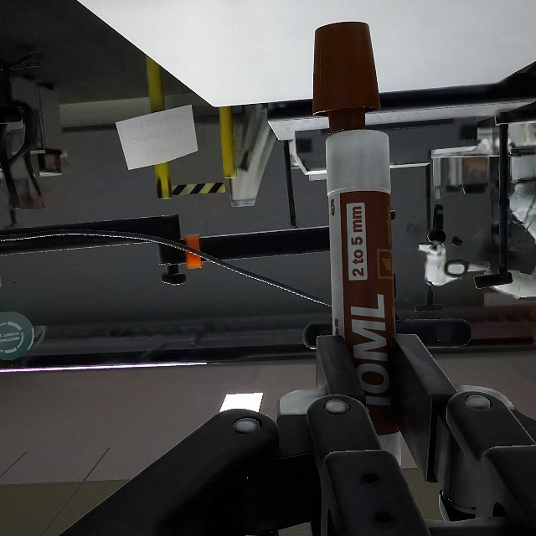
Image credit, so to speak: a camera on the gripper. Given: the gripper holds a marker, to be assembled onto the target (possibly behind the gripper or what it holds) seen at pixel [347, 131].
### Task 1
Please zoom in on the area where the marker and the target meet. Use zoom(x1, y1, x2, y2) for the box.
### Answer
zoom(260, 70, 450, 260)
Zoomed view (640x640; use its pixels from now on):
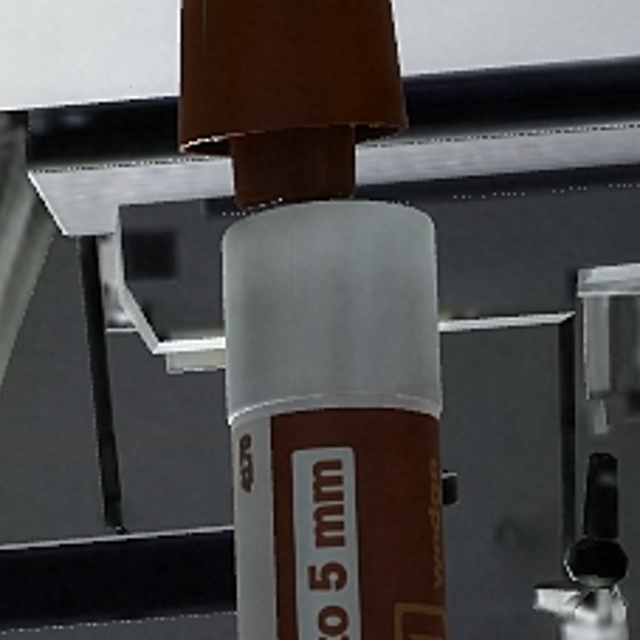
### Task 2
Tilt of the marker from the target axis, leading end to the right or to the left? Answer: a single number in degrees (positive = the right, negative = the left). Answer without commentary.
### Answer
1
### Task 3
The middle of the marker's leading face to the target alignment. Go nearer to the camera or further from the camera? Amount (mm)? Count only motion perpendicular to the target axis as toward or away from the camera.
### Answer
Can't tell exactly from this view: probably between 8 mm nearer and 5 mm further. I'd look again from closer, or from another side.
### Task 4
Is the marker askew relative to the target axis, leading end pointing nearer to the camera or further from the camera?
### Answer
Further
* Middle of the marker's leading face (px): (327, 231)
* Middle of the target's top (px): (296, 207)
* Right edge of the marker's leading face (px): (434, 224)
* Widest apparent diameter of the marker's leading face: 212 px
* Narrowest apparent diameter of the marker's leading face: 61 px
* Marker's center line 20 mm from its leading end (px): (335, 465)
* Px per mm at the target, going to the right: 12.1
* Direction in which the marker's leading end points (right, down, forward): [-0.02, -1.00, 0.09]
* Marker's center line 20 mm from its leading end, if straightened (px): (340, 468)
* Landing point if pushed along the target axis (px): (325, 206)
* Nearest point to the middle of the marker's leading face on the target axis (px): (297, 232)
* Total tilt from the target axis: 13°
